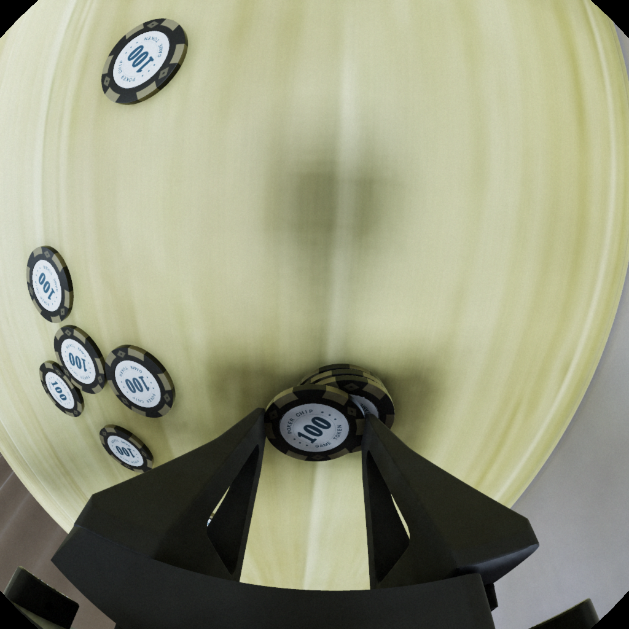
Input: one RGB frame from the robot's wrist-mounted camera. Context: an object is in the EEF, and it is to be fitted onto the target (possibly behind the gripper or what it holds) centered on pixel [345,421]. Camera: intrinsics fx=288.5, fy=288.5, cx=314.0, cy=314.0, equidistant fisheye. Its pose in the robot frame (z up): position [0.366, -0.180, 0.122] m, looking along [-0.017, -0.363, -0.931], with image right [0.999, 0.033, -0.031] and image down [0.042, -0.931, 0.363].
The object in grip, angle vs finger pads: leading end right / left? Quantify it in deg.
Unclear from this view: probably between 16° left and 12° right. I'd look again from closer, or from another side.
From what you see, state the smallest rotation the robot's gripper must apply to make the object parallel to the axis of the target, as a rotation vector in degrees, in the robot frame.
[0, 0, 0]
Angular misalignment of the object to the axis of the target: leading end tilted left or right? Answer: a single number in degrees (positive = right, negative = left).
0
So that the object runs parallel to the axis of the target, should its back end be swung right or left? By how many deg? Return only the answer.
0°
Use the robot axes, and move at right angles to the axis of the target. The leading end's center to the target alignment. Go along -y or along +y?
+y
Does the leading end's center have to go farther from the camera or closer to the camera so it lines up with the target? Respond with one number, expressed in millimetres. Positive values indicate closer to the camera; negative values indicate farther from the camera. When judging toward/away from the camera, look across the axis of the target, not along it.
0.7
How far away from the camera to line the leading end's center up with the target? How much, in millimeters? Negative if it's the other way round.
-0.7
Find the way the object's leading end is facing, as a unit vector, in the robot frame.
[0.00, 0.01, -1.00]
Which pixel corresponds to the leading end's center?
[314, 424]
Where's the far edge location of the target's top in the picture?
[344, 453]
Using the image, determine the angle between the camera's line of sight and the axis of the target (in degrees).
43°
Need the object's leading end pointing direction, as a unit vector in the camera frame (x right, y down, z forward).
[0.03, -0.37, 0.93]
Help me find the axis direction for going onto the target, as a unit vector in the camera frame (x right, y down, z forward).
[0.03, -0.36, 0.93]
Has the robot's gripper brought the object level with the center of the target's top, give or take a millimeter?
Yes
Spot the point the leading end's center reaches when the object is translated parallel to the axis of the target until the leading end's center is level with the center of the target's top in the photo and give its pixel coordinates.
[314, 423]
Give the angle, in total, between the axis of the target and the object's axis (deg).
0°
